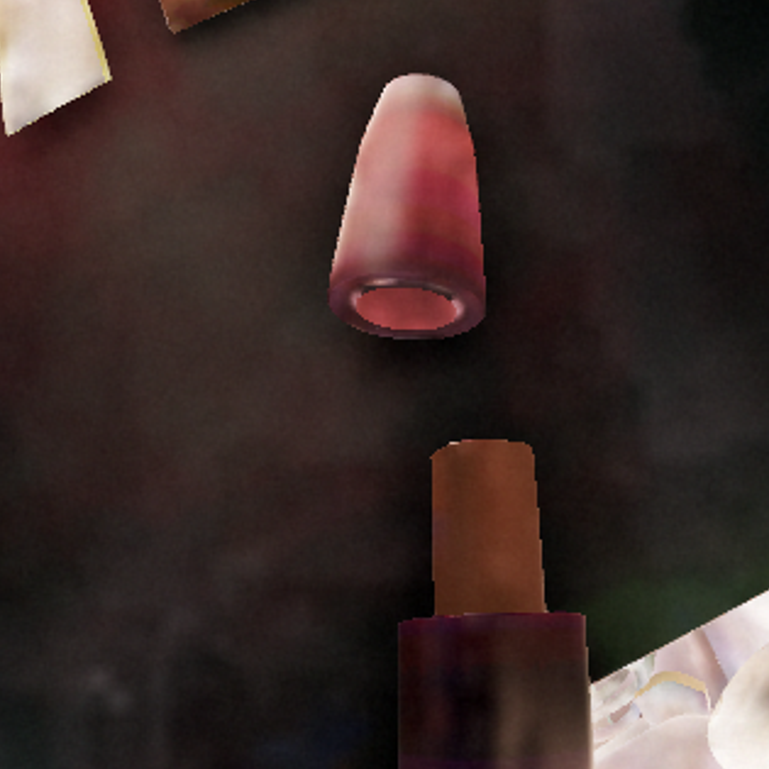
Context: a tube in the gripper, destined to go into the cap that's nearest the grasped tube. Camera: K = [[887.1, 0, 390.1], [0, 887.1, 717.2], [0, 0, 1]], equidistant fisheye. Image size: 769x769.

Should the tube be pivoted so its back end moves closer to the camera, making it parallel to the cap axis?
Yes
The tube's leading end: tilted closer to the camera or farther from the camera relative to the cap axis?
Closer
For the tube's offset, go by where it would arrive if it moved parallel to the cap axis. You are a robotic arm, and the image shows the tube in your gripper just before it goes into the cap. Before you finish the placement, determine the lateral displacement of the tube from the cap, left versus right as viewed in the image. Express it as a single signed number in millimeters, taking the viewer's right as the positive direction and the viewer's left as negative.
+9.9 mm
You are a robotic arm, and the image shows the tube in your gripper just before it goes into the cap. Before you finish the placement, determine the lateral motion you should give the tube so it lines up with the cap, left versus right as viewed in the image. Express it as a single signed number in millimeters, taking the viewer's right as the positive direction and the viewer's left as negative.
-9.9 mm
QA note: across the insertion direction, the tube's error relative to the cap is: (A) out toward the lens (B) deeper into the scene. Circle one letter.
A
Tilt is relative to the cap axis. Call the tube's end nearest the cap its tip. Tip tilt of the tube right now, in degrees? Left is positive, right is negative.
+7°
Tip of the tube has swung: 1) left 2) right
1
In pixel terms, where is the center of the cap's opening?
(406, 309)
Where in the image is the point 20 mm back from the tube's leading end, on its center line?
(490, 623)
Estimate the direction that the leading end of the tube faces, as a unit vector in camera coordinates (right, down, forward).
[-0.05, -1.00, -0.07]
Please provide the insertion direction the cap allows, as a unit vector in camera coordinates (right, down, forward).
[0.07, -1.00, 0.01]
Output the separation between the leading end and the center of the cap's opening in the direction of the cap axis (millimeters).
18.0
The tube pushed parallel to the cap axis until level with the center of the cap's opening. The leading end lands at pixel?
(488, 310)
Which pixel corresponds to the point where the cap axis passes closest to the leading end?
(395, 447)
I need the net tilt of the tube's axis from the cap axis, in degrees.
8
